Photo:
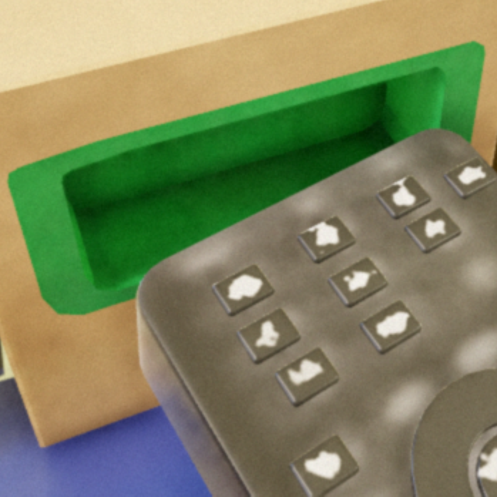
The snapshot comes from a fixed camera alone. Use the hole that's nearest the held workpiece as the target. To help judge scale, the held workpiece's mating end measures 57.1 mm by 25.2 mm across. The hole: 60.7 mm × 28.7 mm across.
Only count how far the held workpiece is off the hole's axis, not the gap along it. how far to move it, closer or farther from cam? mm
closer, 4.5 mm
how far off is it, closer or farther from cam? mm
farther, 4.5 mm
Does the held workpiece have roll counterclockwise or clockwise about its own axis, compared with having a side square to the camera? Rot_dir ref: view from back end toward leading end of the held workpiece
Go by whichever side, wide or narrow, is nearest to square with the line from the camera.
Clockwise
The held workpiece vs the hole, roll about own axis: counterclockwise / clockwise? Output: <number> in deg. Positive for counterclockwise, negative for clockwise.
-1
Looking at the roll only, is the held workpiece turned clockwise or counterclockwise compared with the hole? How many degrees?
Clockwise, 1°
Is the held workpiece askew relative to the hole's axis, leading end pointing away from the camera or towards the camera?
Towards
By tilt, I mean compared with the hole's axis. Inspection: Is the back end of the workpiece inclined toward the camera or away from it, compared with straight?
The back end is inclined 14° away from the camera.
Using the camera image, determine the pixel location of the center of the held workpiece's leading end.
(291, 230)
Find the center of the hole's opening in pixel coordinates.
(269, 181)
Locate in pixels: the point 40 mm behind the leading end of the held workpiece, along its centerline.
(455, 454)
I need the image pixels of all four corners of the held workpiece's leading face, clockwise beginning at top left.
(134, 269), (437, 119), (408, 200), (138, 345)
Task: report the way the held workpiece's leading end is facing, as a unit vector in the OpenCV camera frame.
[-0.56, -0.67, 0.49]
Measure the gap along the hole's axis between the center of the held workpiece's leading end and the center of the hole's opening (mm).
7.0 mm
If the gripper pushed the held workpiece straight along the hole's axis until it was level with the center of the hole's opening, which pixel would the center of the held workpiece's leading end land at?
(275, 199)
